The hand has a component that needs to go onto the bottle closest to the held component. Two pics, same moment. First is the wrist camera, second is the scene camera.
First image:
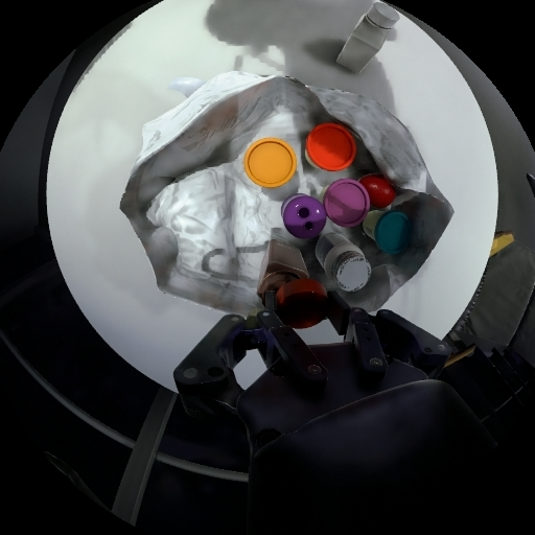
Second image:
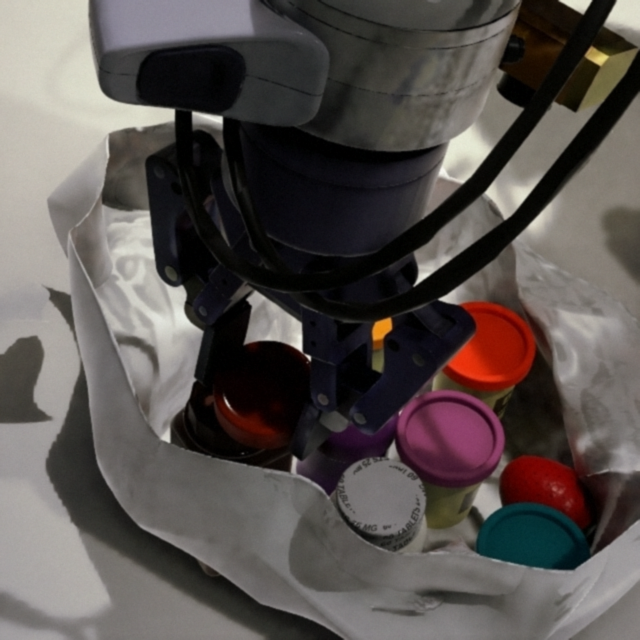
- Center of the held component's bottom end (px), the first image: x=300, y=299
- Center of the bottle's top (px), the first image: x=283, y=299
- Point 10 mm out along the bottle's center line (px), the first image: x=283, y=305
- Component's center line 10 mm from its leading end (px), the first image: x=302, y=308
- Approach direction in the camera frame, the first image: [0.03, -0.39, 0.92]
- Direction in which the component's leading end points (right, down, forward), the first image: [-0.01, -0.54, 0.84]
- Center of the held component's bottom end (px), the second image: x=266, y=401
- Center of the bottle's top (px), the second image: x=234, y=398
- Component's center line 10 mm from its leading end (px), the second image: x=266, y=390
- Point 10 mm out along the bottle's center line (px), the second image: x=234, y=384
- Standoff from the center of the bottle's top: 7.1 mm
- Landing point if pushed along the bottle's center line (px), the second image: x=266, y=411
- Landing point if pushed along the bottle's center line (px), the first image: x=299, y=295

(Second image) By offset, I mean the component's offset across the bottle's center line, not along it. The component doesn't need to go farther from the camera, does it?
Yes, it does.

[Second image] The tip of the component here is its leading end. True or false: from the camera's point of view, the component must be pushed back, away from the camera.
True

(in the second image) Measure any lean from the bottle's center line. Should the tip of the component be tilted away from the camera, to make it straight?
No

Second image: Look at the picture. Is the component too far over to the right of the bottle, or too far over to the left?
right

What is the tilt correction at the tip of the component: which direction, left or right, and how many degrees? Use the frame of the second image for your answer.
Left, 3.8°

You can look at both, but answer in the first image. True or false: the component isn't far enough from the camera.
True

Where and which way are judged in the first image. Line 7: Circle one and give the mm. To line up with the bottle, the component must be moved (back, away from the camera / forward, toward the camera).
Back, away from the camera, 1.4 mm
